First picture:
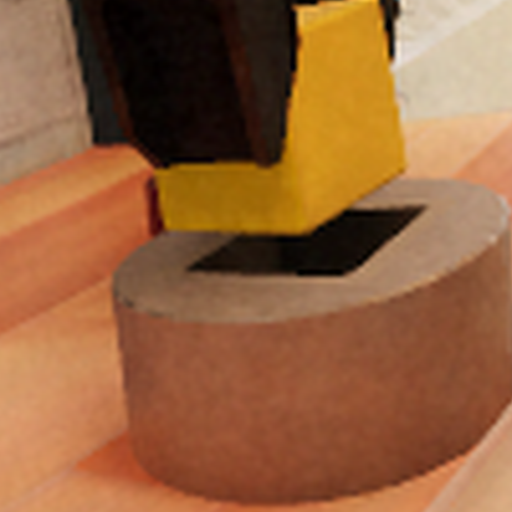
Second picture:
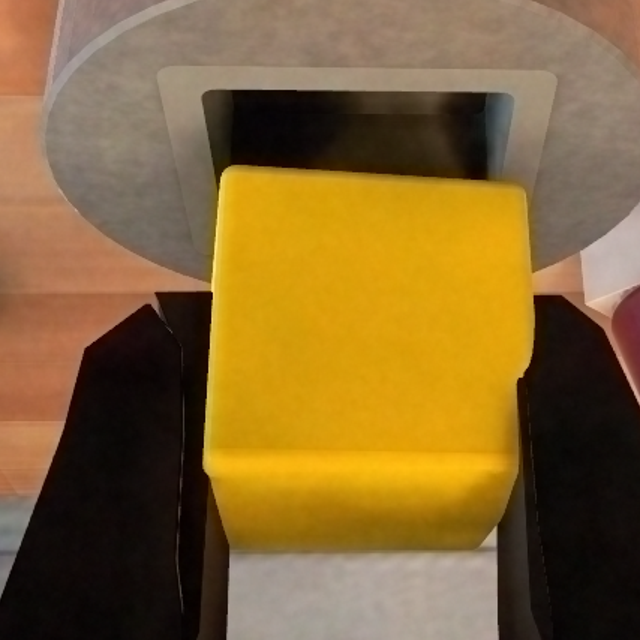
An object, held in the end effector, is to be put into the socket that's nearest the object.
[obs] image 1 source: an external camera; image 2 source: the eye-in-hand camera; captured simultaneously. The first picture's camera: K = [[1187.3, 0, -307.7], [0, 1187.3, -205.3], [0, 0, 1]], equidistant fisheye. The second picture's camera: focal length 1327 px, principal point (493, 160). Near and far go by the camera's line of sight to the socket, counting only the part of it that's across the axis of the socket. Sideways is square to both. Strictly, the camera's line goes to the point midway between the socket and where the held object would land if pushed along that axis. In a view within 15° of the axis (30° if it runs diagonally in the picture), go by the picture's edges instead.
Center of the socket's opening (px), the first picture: (308, 240)
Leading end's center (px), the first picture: (288, 203)
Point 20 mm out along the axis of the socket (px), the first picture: (292, 118)
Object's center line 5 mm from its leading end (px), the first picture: (283, 173)
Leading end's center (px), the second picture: (359, 237)
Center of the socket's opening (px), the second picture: (359, 172)
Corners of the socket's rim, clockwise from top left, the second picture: (199, 89), (516, 92), (490, 239), (226, 239)
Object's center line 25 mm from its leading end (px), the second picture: (359, 471)
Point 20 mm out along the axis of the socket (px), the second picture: (358, 346)
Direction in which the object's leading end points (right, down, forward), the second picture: [-0.05, -0.86, 0.50]
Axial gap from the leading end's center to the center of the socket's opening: 6.3 mm
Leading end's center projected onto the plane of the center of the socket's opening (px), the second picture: (359, 186)
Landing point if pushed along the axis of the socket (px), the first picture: (293, 240)
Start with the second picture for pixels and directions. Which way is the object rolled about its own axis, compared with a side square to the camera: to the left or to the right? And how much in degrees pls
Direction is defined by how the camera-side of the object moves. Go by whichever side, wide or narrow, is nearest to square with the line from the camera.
Right, 7°
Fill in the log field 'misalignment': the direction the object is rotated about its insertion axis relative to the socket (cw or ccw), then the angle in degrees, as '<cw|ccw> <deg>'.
cw 7
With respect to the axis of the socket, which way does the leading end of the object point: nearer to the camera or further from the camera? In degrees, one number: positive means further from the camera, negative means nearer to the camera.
-2
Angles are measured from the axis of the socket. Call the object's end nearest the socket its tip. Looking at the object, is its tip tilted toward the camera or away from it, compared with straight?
toward
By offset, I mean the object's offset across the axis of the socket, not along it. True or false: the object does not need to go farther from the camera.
True
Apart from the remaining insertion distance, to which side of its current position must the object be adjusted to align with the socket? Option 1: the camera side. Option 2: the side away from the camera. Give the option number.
1
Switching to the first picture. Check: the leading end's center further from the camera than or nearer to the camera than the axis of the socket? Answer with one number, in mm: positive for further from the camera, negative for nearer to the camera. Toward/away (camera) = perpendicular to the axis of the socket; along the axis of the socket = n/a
1.6
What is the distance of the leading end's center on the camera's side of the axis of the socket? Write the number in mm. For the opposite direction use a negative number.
-1.6
